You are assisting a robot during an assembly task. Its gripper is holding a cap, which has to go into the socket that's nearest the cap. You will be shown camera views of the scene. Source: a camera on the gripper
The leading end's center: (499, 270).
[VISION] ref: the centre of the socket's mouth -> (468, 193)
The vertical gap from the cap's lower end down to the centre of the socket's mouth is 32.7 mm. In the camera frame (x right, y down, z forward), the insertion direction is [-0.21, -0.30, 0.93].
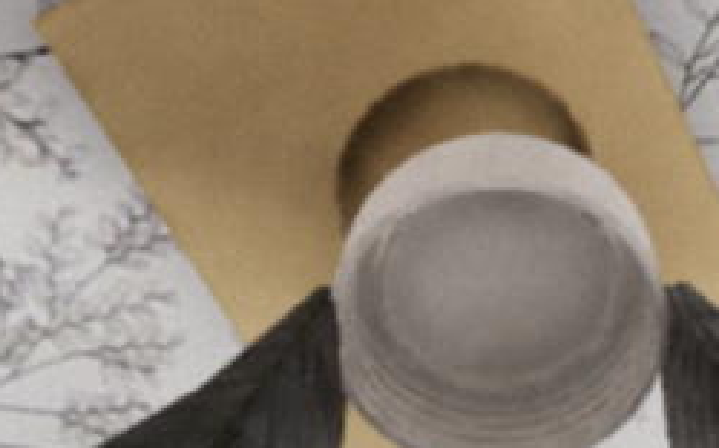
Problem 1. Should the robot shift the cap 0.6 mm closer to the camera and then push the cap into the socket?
No. Swing the cap's back end 9.7 degrees right and 3.7 degrees closer to the camera, pivoting on its leading end. Then make that move, and slide it straight in.
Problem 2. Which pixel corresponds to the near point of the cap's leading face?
(444, 138)
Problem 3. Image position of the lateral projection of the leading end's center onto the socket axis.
(498, 266)
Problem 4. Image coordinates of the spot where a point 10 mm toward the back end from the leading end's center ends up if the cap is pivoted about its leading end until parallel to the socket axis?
(510, 299)
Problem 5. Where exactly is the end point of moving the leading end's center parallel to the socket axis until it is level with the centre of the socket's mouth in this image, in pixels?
(469, 197)
